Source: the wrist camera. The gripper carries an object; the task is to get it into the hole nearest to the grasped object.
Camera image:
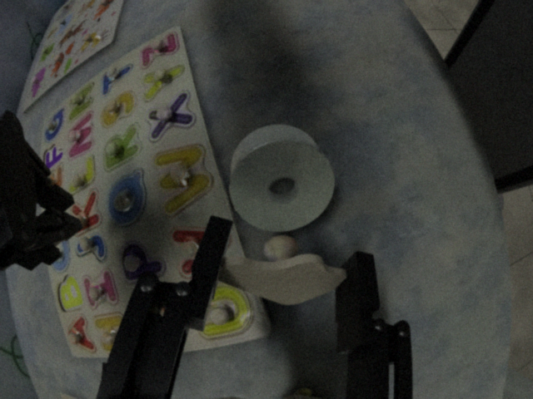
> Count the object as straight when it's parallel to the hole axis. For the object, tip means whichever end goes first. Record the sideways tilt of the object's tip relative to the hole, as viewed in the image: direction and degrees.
Right, 2.7°
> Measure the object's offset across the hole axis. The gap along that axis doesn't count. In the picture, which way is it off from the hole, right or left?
left
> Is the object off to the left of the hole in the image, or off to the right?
It's off to the left.
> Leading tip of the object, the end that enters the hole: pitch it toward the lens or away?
Away
